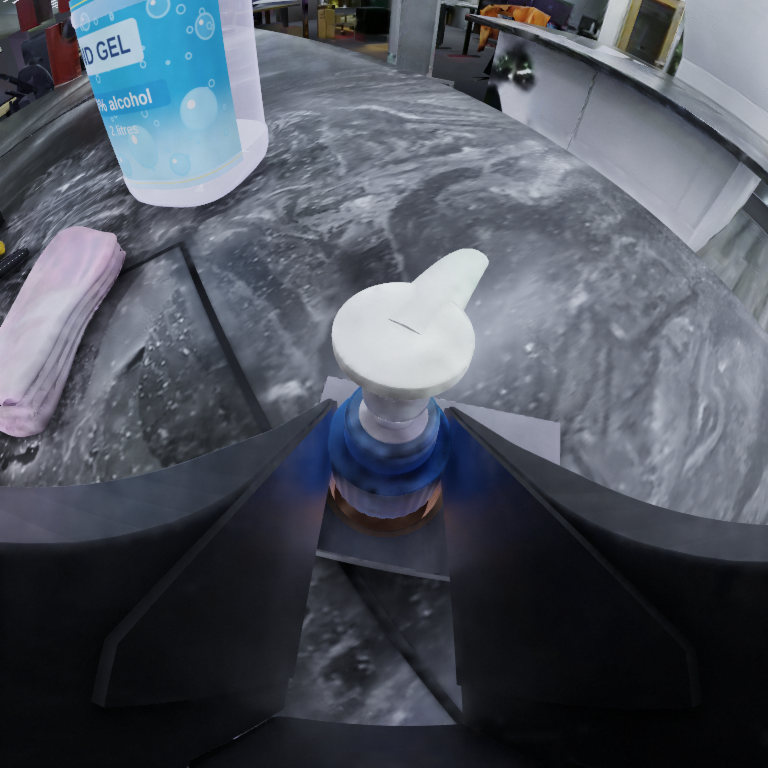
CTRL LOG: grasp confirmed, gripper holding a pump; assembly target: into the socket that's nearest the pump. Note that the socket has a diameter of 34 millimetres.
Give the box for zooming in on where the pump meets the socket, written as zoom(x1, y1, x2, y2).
zoom(190, 280, 530, 620)
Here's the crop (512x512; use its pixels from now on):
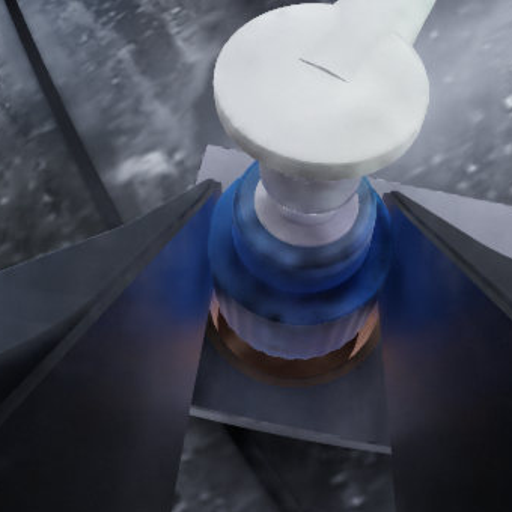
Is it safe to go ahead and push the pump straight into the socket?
Not yet. Tilt the pump's rear end 6° nearer to the camera, pivoting on its bottom. Then guide it straight in.
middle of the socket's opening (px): (295, 291)
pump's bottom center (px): (296, 283)
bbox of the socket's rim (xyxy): [208, 213, 380, 376]
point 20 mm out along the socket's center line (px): (303, 259)
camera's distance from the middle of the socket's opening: 11.4 cm
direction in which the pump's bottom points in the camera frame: [-0.04, 0.57, 0.82]
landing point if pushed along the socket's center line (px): (294, 290)
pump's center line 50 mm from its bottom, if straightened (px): (325, 154)
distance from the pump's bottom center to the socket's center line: 0.3 mm
